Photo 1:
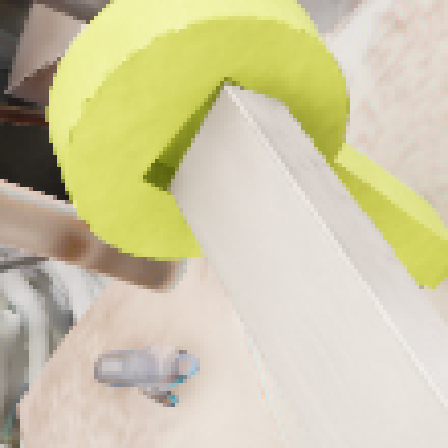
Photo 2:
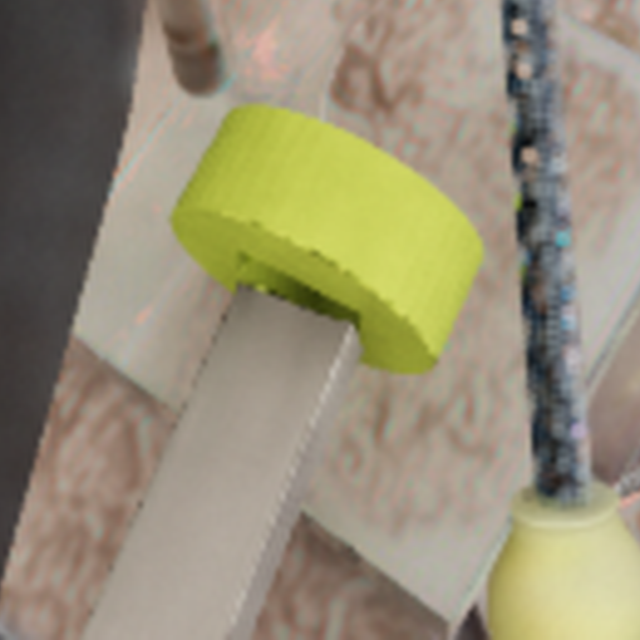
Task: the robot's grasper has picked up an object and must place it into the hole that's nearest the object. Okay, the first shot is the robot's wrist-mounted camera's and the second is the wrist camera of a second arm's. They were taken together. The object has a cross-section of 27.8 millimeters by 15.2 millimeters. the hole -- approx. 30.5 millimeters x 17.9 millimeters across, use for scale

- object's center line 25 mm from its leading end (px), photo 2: (252, 431)
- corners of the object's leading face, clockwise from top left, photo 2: (238, 281), (353, 323), (363, 350), (251, 308)
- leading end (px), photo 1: (223, 144)
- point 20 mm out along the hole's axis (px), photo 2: (254, 381)
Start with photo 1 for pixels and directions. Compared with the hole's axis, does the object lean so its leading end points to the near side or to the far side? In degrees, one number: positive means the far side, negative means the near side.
+3
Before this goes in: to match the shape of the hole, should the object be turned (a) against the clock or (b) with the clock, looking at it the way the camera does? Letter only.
b
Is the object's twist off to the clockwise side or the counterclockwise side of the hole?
counterclockwise
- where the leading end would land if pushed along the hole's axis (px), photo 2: (309, 299)
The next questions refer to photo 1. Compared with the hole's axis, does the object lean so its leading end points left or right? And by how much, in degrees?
3° left
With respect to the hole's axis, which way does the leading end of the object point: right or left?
left
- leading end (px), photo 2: (301, 316)
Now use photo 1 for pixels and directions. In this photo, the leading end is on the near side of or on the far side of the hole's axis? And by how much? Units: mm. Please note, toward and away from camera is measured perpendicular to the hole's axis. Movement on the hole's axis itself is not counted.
1 mm to the near side
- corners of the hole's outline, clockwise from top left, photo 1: (225, 76), (283, 109), (197, 206), (138, 179)
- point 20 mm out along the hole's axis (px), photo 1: (232, 188)
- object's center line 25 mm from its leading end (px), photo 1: (256, 195)
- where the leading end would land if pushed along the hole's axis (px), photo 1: (219, 136)
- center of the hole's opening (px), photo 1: (210, 143)
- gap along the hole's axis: 4 mm
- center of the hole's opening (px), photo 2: (299, 293)
